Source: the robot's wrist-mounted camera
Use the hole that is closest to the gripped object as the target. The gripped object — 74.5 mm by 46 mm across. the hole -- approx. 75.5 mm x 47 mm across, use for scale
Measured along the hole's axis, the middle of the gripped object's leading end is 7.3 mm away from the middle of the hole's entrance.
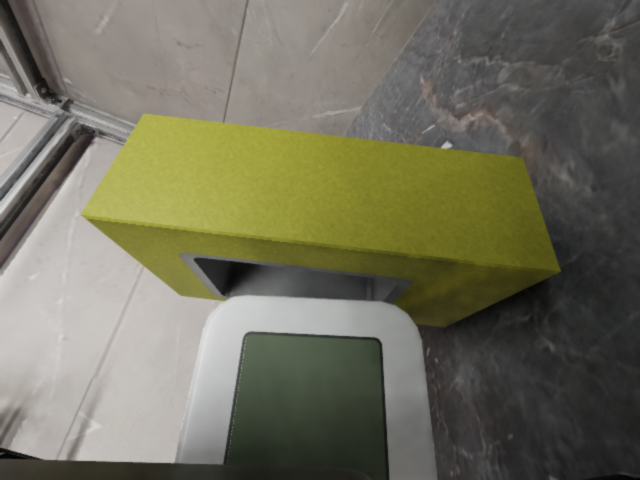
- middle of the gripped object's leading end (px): (313, 310)
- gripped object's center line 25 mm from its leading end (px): (310, 375)
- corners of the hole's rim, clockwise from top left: (190, 256), (400, 281), (372, 314), (223, 296)
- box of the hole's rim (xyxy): [190, 256, 400, 314]
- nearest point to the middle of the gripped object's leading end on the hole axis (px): (293, 306)
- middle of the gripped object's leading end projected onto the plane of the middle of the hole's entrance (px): (315, 293)
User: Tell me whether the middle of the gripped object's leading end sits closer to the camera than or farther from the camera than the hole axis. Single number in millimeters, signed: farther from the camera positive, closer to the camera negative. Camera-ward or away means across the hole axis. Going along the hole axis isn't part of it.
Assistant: +1.5
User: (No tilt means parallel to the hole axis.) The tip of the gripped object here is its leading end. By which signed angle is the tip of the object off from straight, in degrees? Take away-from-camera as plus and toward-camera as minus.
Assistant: -2°
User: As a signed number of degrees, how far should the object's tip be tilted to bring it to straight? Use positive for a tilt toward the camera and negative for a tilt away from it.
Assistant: -2°
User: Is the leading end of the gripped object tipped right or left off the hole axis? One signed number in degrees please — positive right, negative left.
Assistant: -4
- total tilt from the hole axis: 4°
